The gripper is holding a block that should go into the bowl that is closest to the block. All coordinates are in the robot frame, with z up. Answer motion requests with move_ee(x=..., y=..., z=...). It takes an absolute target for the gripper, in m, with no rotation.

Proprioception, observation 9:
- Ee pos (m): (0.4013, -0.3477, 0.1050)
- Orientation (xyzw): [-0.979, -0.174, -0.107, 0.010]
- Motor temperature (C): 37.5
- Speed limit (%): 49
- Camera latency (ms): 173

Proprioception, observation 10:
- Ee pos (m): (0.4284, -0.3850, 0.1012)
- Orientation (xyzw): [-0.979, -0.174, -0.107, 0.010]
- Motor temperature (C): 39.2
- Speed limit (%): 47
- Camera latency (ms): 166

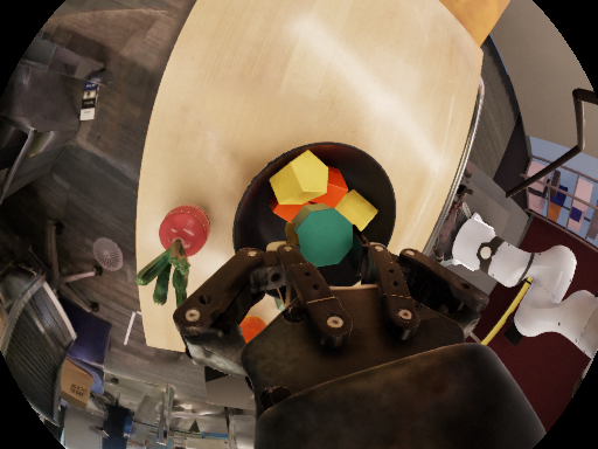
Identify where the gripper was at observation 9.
(0.4013, -0.3477, 0.1050)
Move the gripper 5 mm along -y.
move_ee(x=0.4284, y=-0.3900, z=0.1012)
